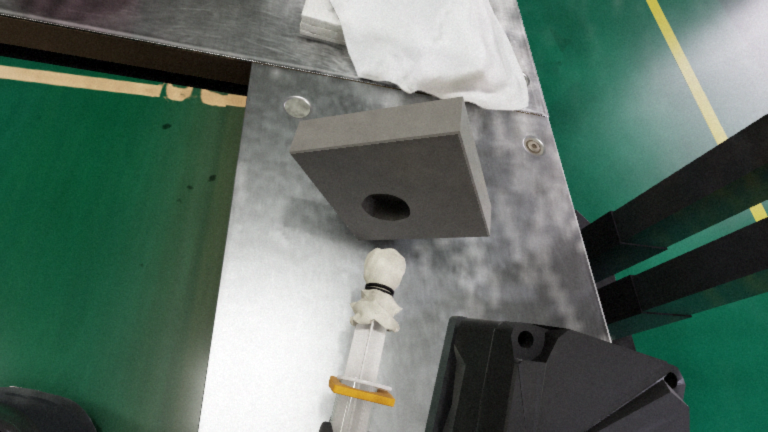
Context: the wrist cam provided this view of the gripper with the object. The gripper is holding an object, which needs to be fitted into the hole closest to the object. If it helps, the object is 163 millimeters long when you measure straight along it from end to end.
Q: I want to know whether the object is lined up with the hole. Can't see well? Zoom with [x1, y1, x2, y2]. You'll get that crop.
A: [230, 132, 530, 432]
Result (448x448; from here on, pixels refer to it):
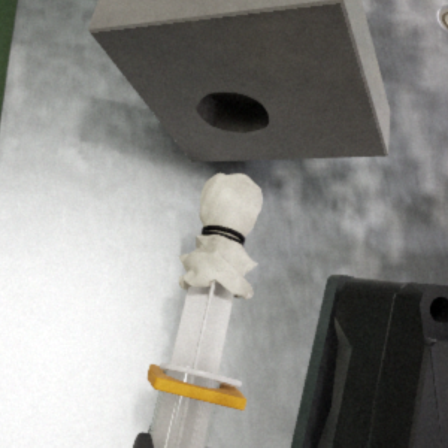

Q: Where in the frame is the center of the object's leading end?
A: (237, 177)

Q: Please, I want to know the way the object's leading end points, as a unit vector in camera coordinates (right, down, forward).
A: [0.21, -0.89, 0.40]

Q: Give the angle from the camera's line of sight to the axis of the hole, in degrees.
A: 58°

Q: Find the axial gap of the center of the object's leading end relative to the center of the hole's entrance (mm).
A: 23.4 mm

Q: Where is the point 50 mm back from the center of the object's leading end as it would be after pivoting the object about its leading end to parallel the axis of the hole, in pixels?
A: (210, 336)

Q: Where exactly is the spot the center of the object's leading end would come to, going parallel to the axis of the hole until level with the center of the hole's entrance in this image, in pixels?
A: (248, 116)

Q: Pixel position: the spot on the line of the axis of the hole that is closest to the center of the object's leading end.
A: (221, 175)

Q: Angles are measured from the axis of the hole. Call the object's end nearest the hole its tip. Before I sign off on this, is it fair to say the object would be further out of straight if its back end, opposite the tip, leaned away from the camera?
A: Yes

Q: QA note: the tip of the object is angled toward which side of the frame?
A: Right

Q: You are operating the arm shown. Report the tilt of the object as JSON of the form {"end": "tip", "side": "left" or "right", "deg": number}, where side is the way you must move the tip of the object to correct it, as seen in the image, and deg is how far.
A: {"end": "tip", "side": "left", "deg": 2}
